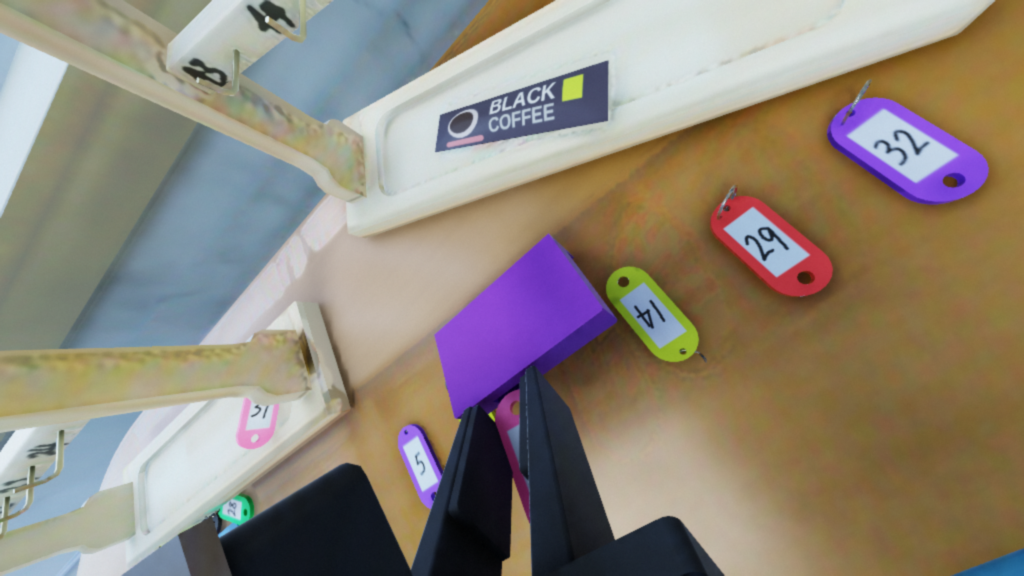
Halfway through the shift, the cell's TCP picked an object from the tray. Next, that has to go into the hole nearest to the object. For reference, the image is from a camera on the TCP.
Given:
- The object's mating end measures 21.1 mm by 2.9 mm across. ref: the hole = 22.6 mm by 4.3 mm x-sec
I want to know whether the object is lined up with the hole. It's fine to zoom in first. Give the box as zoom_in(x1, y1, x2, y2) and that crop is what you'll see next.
zoom_in(460, 350, 580, 470)
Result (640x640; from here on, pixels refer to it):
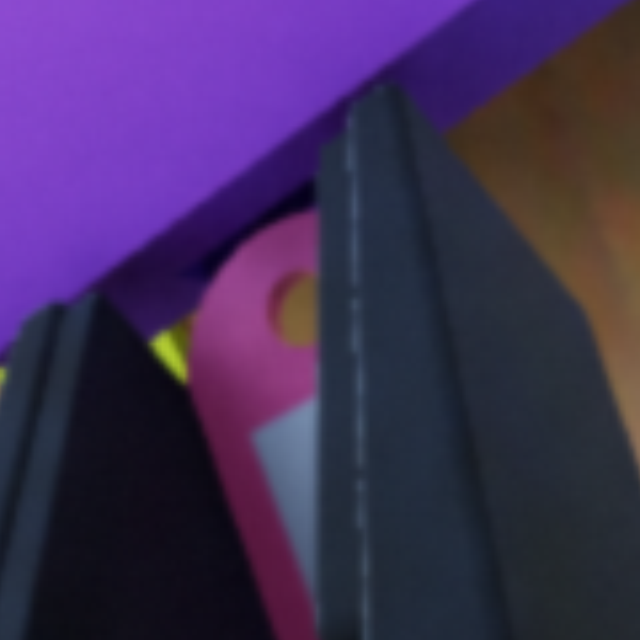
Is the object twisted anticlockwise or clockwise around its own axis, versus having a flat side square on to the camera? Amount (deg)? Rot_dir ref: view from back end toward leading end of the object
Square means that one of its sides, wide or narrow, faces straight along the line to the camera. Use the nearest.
14° anticlockwise
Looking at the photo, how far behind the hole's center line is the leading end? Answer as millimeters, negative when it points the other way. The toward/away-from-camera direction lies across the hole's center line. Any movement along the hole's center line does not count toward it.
-1.0
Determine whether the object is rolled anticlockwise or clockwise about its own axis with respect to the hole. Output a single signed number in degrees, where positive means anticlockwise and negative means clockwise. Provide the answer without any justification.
-16
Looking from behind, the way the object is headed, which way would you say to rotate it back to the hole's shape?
Counterclockwise.
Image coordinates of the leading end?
(274, 230)
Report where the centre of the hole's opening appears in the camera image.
(296, 203)
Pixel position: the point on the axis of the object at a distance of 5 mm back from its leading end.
(299, 292)
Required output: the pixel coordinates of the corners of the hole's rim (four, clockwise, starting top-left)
(174, 277), (390, 120), (421, 128), (209, 281)
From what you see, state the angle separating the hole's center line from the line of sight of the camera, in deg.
68
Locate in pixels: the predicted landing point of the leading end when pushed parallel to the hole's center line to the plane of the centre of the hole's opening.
(267, 211)
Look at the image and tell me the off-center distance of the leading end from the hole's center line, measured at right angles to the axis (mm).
2.5
